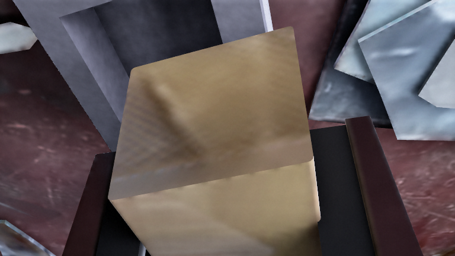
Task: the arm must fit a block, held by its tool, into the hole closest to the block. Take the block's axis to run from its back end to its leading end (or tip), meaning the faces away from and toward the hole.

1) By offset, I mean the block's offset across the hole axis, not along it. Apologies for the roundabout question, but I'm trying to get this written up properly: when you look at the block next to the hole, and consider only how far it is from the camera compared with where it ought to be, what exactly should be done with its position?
Move it farther from the camera
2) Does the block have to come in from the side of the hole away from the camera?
No
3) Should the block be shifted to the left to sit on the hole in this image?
Yes
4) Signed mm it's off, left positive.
-15.9 mm
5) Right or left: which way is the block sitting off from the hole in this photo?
right
